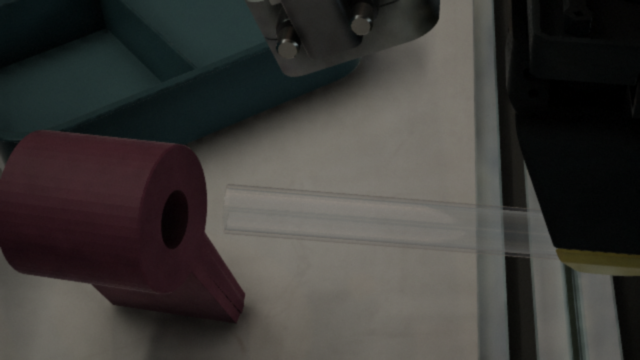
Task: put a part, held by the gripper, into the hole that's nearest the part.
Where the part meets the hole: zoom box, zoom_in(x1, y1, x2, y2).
zoom_in(100, 10, 450, 360)
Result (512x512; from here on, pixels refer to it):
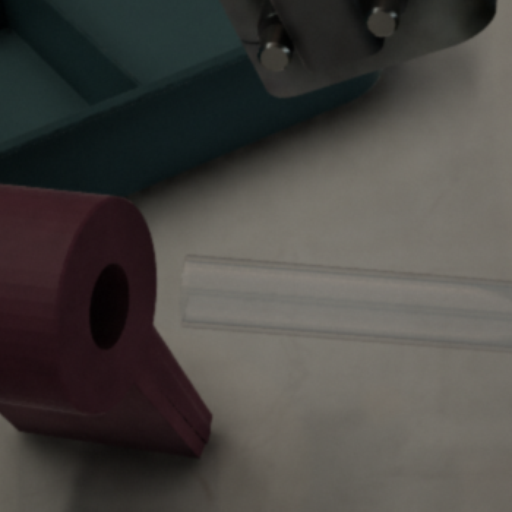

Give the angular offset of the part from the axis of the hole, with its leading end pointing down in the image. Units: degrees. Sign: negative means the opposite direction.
2

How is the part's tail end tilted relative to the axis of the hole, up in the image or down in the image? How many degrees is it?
up, 2 deg

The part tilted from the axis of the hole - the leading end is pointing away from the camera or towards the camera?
towards

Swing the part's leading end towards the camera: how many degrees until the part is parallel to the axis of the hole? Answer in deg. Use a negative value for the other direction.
-17

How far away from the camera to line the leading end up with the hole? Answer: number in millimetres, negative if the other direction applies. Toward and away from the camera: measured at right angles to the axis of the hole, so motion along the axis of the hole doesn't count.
-6.0

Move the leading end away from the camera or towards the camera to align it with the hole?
towards

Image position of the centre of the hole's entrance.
(109, 306)

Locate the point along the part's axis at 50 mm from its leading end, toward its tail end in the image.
(450, 312)

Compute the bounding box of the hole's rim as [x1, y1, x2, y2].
[89, 263, 129, 349]

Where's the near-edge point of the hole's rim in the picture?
(90, 304)

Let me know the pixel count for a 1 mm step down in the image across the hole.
5.4

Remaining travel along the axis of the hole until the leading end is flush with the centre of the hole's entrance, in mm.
12.0 mm

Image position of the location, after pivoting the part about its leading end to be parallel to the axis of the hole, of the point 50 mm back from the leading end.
(438, 321)

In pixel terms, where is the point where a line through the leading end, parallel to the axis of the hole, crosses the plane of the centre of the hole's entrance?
(126, 283)

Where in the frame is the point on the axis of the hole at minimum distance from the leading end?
(167, 313)
